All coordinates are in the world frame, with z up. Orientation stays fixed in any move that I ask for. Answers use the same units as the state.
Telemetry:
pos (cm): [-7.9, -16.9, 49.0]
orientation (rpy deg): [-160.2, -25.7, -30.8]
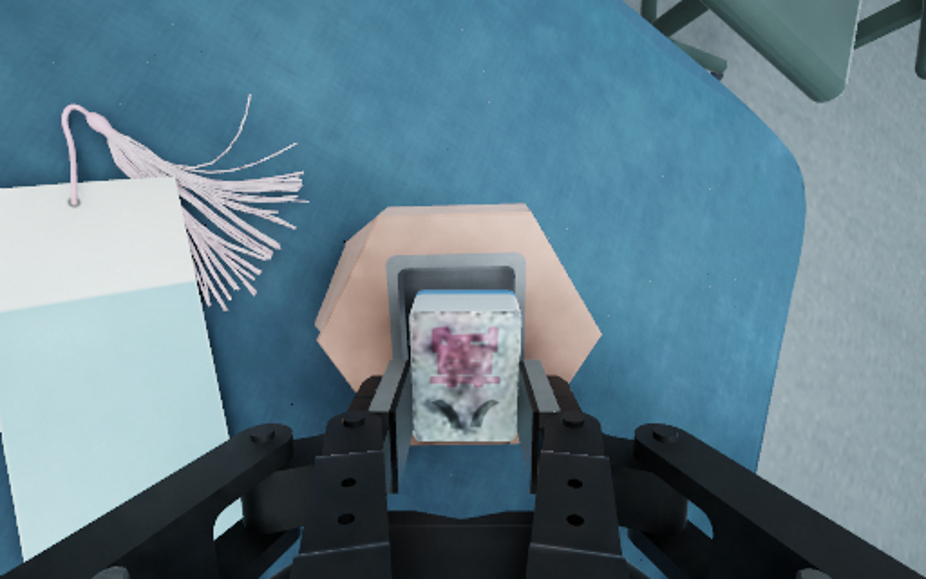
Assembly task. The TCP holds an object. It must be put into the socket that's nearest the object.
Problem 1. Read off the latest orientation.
[-160.2, -25.7, -30.8]
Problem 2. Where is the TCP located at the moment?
[-7.9, -16.9, 49.0]
